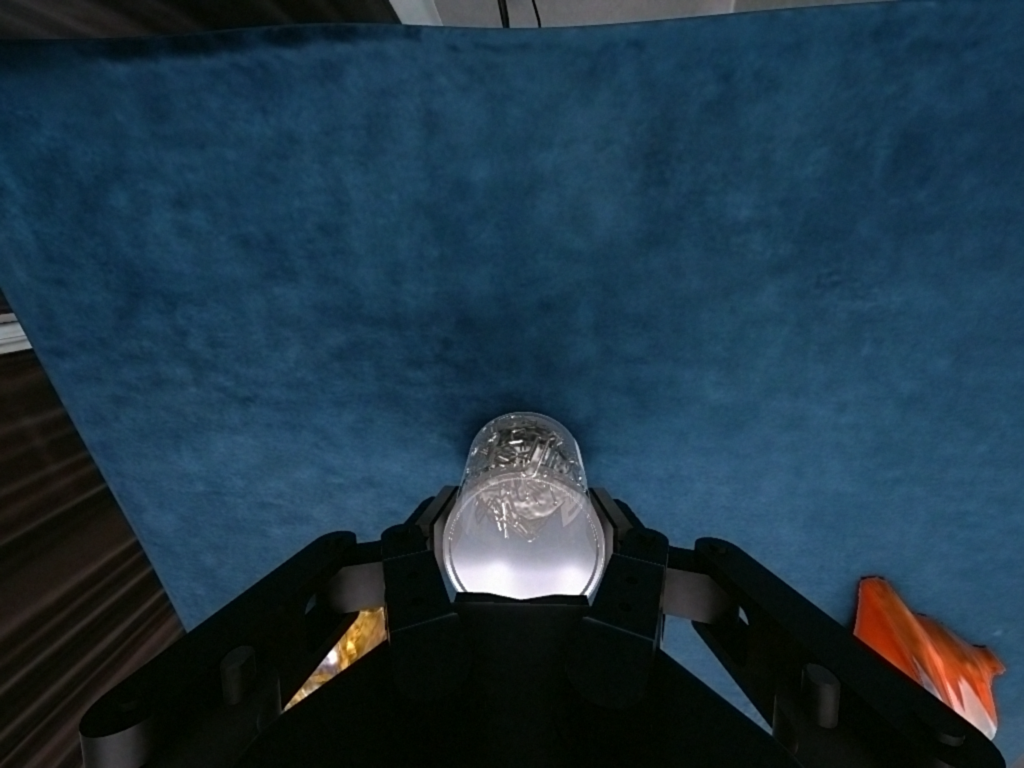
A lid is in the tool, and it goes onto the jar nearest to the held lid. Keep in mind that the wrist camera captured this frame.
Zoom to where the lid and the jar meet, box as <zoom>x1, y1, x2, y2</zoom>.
<zoom>400, 400, 650, 650</zoom>
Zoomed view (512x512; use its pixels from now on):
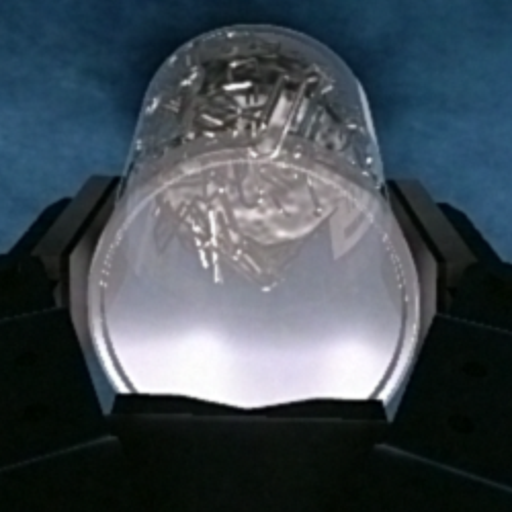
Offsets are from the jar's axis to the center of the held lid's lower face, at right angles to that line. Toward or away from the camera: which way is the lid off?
Away from the camera
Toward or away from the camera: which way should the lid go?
Toward the camera
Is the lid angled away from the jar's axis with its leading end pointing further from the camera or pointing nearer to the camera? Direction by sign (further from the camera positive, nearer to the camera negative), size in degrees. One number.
18
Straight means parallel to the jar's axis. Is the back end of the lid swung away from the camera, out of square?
No
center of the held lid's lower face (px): x=252, y=282
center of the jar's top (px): x=252, y=222
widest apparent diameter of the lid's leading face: 314 px
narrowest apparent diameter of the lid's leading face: 298 px
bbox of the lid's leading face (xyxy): [98, 130, 409, 429]
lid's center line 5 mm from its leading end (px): x=252, y=296
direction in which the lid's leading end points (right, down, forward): [0.05, -0.08, 1.00]
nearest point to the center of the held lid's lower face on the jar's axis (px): x=250, y=269
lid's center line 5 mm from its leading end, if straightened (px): x=252, y=304
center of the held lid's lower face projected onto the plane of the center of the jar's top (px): x=253, y=234
